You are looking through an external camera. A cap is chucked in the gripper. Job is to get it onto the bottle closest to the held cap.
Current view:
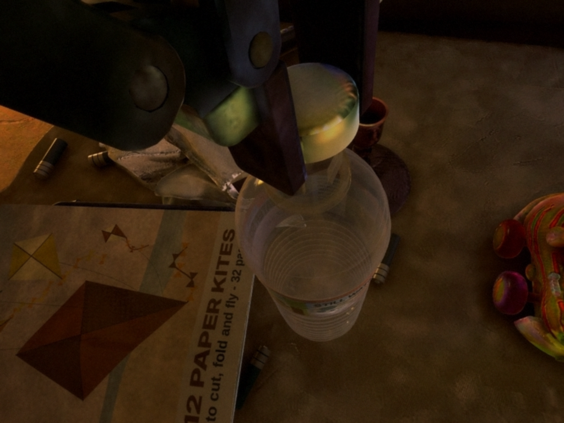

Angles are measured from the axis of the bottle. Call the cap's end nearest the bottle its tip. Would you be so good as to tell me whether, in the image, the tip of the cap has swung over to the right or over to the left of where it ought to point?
It has swung 3° over to the right.

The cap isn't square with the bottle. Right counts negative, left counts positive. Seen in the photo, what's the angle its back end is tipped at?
3°

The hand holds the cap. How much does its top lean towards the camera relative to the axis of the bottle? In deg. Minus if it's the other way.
-3

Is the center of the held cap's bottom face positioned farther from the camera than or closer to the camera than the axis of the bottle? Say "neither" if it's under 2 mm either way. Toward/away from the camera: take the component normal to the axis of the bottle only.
Farther

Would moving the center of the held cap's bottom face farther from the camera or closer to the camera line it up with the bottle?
Closer

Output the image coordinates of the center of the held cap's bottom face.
(307, 124)

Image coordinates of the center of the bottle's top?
(303, 149)

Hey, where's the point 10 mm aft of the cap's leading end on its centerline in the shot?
(302, 96)

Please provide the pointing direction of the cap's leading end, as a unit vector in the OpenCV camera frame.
[0.18, 0.52, 0.83]

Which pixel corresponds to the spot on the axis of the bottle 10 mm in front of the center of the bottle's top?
(300, 126)

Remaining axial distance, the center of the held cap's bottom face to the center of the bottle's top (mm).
7.7 mm

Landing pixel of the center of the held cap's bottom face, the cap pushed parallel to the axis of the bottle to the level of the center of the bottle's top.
(308, 142)

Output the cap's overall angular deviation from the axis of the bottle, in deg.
4
